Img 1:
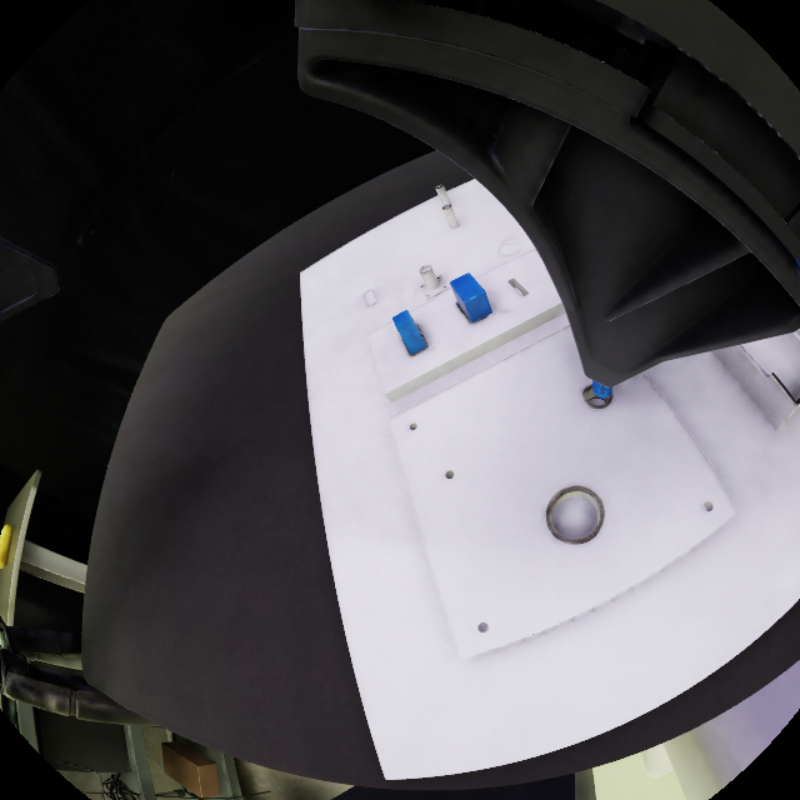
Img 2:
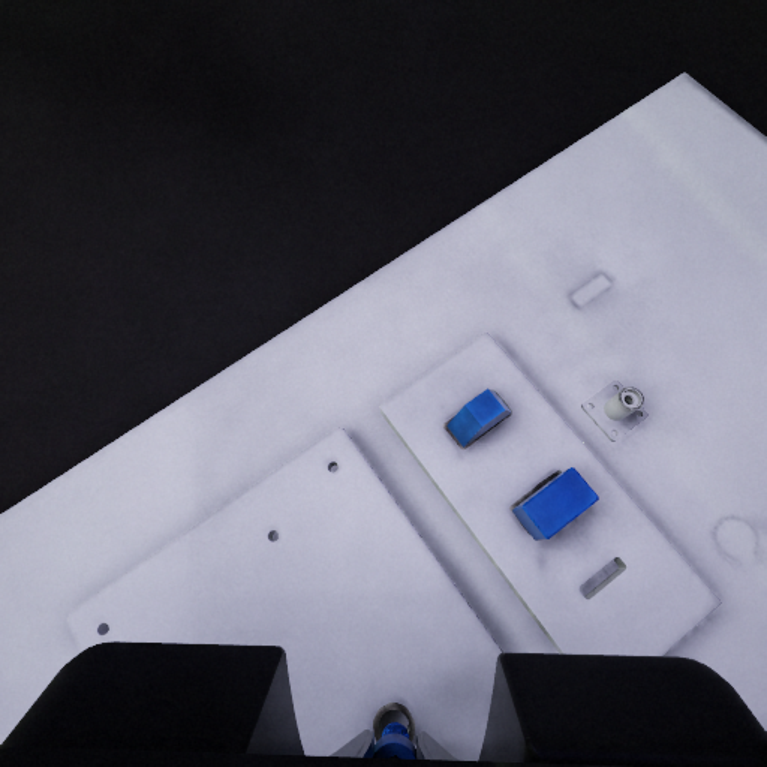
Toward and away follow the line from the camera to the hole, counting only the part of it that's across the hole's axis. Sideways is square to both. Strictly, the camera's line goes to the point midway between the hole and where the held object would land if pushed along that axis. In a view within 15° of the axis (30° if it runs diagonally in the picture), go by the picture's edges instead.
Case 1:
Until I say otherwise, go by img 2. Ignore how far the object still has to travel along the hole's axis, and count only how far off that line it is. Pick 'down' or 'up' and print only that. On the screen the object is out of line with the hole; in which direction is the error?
down

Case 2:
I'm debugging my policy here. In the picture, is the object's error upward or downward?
Downward
